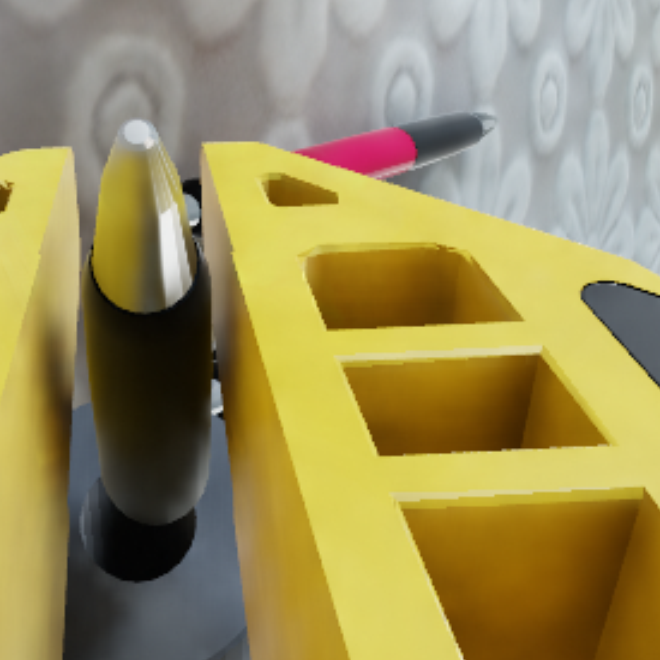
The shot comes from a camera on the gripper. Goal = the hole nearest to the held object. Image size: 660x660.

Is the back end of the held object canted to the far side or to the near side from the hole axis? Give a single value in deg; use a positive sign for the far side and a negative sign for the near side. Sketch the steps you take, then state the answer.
If it were straight, the held object would be seen about 34° from end-on
It's seen about 18° from end-on
Its back end leans 34 - 18 = 16° to the near side, so its leading end points to the far side
Final answer: -16
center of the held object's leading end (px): (153, 461)
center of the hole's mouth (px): (136, 519)
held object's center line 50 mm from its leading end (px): (139, 180)

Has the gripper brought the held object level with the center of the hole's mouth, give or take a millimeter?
no
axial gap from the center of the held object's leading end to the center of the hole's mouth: 9.2 mm
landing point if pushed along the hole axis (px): (156, 520)
